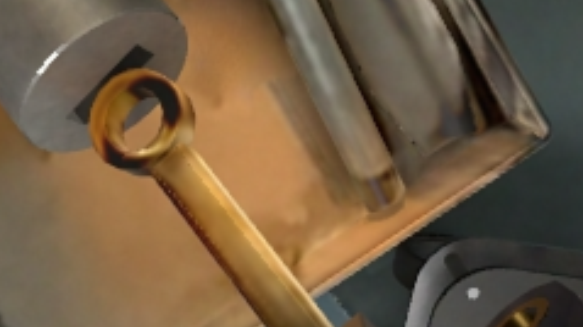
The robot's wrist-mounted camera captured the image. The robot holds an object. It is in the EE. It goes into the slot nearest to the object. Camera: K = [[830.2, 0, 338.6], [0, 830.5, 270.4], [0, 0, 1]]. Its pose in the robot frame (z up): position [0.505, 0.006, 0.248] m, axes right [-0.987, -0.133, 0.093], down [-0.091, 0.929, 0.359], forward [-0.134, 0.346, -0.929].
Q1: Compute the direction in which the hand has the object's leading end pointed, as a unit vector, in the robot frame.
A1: [0.62, -0.51, -0.59]

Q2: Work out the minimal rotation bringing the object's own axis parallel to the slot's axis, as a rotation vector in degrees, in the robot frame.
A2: [-3, -4, 0]

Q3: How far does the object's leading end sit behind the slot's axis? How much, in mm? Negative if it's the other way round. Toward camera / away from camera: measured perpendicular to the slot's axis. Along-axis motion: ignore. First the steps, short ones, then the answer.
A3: Leading end at [115, 89], slot at [110, 86]
Gap along the axis ≈ 1.1 mm
Pushed straight in, it lands at [112, 84]
Its miss has a component of 0.3 px away from the viewer
Scale that way ≈ 2.89 px/mm
Offset = 0.3 / 2.89 = 0.1 mm
Answer: 0.1

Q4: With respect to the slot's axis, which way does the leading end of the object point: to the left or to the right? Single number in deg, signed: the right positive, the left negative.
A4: 1

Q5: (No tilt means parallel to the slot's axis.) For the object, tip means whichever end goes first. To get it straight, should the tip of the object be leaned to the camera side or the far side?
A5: Lean it 5° to the camera side.

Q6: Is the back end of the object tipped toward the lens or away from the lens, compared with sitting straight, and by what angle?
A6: Toward the lens, 5°

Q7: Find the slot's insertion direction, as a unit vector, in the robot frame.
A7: [0.66, -0.54, -0.52]

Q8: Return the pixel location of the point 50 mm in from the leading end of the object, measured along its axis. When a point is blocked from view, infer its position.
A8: [270, 288]

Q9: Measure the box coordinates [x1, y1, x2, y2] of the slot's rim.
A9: [64, 44, 154, 125]

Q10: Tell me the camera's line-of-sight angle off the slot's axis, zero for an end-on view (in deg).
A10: 59°

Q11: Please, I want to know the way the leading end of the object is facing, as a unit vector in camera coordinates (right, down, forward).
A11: [-0.60, -0.74, 0.29]

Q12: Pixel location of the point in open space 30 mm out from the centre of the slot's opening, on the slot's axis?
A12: [204, 203]

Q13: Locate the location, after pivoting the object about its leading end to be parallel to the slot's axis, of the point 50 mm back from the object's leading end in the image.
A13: [278, 290]

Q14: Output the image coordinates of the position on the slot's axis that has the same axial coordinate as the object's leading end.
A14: [113, 90]
